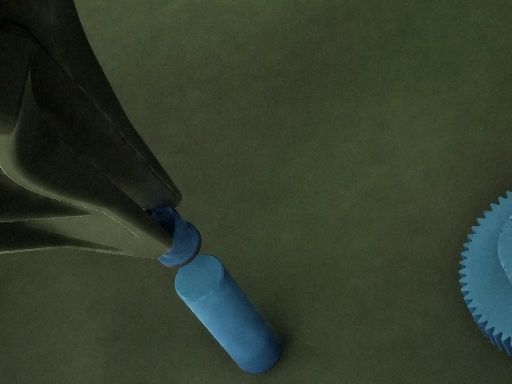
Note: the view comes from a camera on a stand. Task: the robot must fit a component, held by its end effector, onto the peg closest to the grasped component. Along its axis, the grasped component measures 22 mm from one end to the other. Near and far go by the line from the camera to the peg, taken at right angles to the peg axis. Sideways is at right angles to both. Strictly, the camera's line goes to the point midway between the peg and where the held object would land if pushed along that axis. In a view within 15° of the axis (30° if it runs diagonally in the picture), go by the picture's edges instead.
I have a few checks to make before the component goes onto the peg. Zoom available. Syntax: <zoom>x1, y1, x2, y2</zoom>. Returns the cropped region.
<zoom>120, 180, 240, 300</zoom>
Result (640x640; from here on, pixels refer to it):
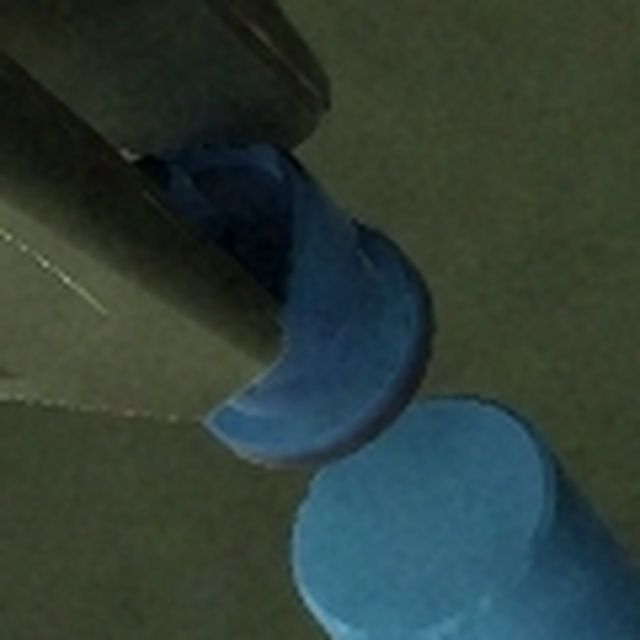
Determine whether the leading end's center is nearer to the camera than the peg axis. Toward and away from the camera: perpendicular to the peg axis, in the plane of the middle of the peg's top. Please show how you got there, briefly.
Leading end at [319, 352], peg at [419, 515]
Gap along the axis ≈ 8.9 mm
Pushed straight on, it lands at [385, 434]
Its miss has a component of 84.0 px further from the camera
Scale that way ≈ 13.8 px/mm
Offset = 84.0 / 13.8 = 6.1 mm
Answer: no
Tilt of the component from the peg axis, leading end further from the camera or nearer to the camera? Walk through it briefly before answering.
If it were straight, the component would be seen about 41° from end-on
It's seen about 35° from end-on
Its back end leans 41 - 35 = 6° nearer to the camera, so its leading end points further from the camera
Answer: further
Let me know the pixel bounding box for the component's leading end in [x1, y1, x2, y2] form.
[200, 234, 439, 473]
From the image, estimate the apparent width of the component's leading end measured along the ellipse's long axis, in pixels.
262 px
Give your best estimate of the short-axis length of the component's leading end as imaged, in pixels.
212 px
